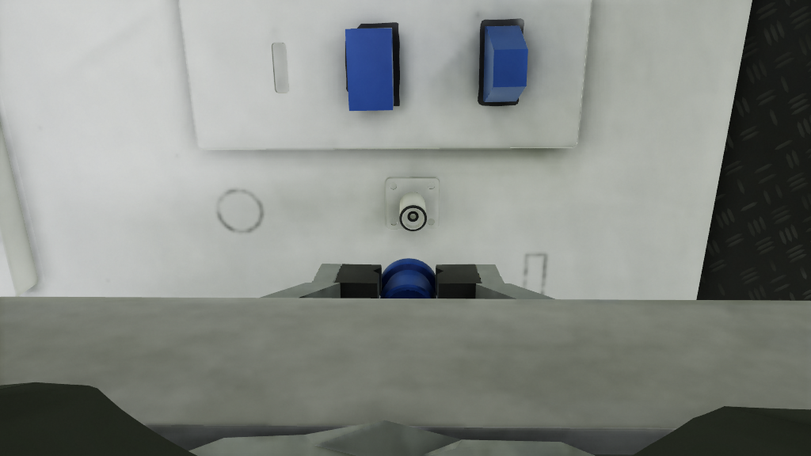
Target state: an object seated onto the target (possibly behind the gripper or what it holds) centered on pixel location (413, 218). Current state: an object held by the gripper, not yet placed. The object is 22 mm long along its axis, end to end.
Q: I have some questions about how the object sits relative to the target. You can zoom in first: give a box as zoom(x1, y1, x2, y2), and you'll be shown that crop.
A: zoom(310, 170, 470, 330)
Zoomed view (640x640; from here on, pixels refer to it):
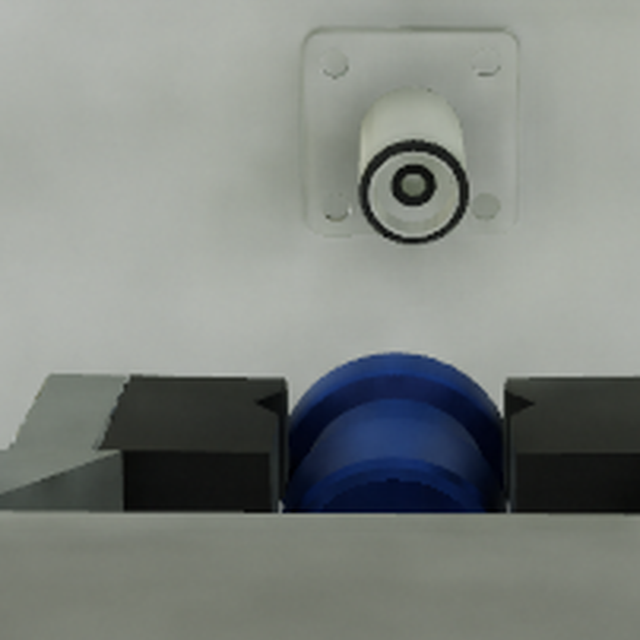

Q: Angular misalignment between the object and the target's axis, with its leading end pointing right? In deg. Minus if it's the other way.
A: 1

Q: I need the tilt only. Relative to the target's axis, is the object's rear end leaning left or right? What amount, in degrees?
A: left, 1°

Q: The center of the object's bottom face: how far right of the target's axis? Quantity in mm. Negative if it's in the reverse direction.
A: -2.0

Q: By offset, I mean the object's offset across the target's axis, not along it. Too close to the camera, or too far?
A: Too far.

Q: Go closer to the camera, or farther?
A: Closer.

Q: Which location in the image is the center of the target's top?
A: [414, 194]

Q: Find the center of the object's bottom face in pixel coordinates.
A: [395, 455]

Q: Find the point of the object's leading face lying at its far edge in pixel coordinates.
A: [400, 559]

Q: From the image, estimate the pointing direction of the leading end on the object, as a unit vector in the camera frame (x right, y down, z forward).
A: [0.01, -0.33, 0.94]

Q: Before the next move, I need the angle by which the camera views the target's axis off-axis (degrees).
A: 19°

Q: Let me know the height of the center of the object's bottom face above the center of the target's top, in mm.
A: 32.6 mm

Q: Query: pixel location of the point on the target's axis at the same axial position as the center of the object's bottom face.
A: [423, 361]

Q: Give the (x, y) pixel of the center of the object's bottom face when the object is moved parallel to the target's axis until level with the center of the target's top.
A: [391, 274]

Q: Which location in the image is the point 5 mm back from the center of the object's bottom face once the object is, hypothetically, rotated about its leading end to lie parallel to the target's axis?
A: [396, 490]

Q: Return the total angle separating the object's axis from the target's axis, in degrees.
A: 1°
